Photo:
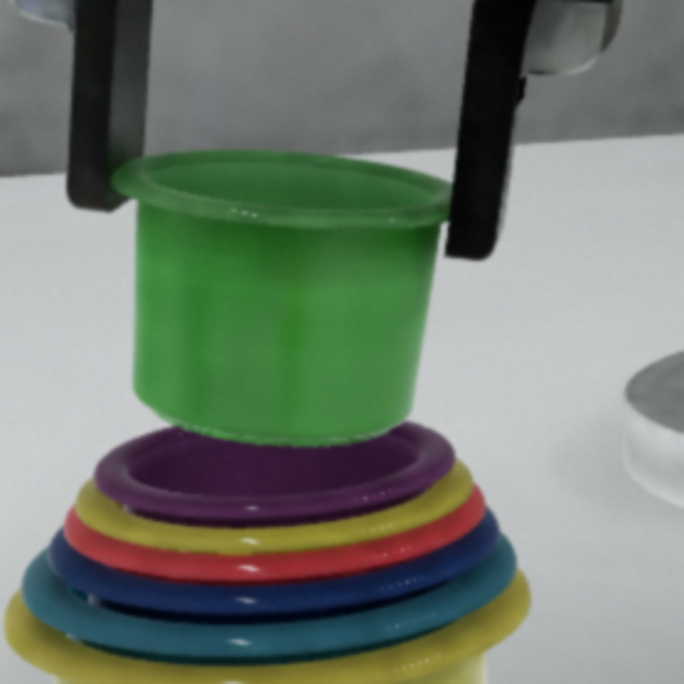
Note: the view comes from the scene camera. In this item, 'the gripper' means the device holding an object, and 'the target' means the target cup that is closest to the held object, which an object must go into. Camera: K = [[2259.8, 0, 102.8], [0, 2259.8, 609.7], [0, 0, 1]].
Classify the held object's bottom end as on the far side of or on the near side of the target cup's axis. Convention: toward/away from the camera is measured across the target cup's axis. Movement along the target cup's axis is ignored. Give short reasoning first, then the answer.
Bottom at (270, 410), target cup at (272, 452)
Gap along the axis ≈ 9.3 mm
Pushed straight in, it lands at (274, 466)
Its miss has a component of 14.6 px to the near side
Scale that way ≈ 1.63 px/mm
Offset = 14.6 / 1.63 = 9.0 mm
So: near side

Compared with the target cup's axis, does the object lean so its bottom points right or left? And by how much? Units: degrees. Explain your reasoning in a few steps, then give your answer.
Bottom at (270, 410)
30 mm back along its center line: (287, 223)
If it were straight, that would be at (260, 222)
The difference has a component of 26.9 px right
At about 6.48 px/mm, that's 26.9 / 6.48 = 4.2 mm
Its tail end leans asin(4.2 / 30) = 8° that way, so its bottom points left
So: 8° left

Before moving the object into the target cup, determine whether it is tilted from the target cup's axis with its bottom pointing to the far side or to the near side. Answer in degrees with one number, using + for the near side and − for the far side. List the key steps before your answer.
If it were straight, the object would be seen about 76° from end-on
It's seen about 74° from end-on
Its tail end leans 76 - 74 = 2° to the near side, so its bottom points to the far side
So: -2
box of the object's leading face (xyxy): [137, 374, 405, 449]
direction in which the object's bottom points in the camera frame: [-0.06, 0.93, 0.36]
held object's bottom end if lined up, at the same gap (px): (269, 397)
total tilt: 8°
